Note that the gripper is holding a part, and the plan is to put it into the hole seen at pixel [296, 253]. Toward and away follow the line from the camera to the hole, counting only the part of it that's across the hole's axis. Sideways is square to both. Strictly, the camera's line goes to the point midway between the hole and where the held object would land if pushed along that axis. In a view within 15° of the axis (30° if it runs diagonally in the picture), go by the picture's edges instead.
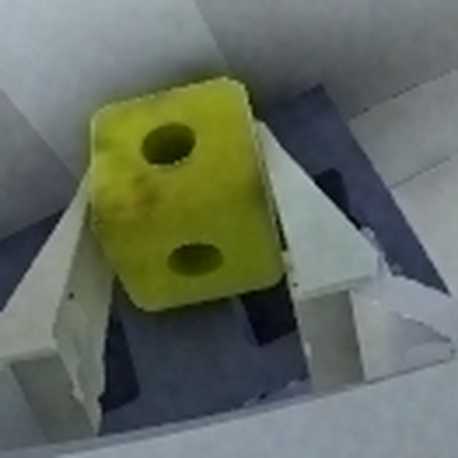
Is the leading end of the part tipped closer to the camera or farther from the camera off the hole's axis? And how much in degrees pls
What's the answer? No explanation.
0°

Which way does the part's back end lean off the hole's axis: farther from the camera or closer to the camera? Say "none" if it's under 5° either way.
none

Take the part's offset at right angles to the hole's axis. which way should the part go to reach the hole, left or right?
right

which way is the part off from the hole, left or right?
left

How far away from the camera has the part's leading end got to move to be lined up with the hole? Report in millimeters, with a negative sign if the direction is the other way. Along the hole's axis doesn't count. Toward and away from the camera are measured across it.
-13.6

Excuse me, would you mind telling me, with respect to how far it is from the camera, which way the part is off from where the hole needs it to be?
Too far from the camera

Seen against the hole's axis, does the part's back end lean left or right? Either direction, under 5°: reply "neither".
Right

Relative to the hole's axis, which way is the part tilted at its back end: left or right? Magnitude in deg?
Right, 7°

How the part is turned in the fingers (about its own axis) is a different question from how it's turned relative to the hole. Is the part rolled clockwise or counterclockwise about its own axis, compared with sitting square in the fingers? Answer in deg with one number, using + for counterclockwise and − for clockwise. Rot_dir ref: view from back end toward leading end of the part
-2

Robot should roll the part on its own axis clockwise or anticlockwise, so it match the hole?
anticlockwise

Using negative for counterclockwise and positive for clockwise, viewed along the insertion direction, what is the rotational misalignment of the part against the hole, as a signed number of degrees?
+11°

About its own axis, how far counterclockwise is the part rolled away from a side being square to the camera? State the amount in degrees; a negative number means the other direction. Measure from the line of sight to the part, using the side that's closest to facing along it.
-11
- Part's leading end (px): (205, 241)
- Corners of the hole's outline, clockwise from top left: (203, 229), (336, 164), (401, 279), (250, 351)
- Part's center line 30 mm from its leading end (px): (173, 158)
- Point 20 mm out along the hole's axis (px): (274, 205)
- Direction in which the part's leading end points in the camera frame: [0.26, 0.66, 0.70]
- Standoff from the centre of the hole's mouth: 2.7 mm
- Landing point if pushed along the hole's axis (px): (209, 247)
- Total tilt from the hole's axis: 7°
